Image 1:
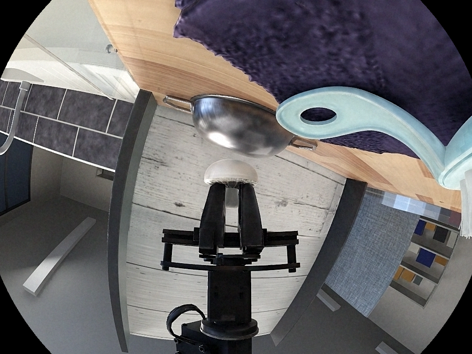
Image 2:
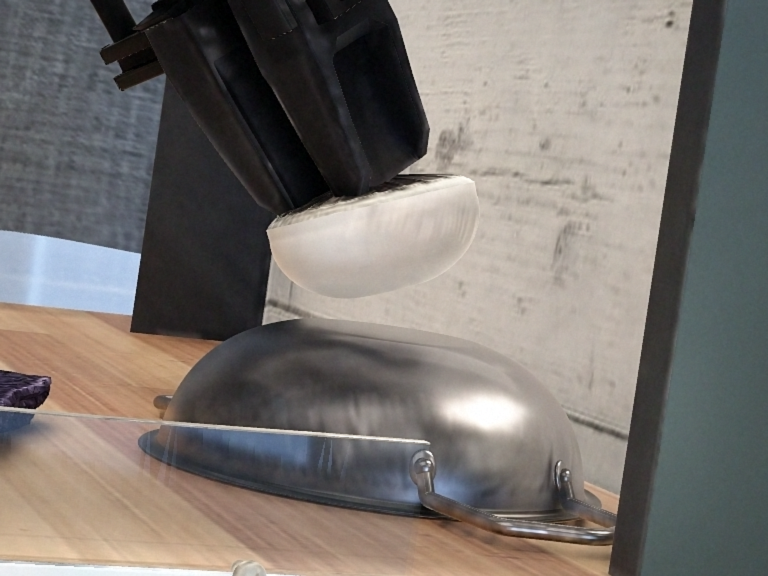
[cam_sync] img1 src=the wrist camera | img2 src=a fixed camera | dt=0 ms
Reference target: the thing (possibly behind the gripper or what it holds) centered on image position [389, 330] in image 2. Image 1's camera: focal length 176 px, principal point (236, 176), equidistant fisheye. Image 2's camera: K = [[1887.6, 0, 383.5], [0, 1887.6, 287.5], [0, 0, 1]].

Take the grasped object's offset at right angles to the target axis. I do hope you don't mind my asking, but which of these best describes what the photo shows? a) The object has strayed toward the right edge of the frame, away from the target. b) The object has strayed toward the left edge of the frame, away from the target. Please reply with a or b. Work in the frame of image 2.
b

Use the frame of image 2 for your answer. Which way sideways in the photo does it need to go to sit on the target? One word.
right

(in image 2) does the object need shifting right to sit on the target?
yes

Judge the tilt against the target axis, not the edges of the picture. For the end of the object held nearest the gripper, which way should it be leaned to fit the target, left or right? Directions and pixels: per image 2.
right

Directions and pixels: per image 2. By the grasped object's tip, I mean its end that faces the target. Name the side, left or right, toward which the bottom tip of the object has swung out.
right
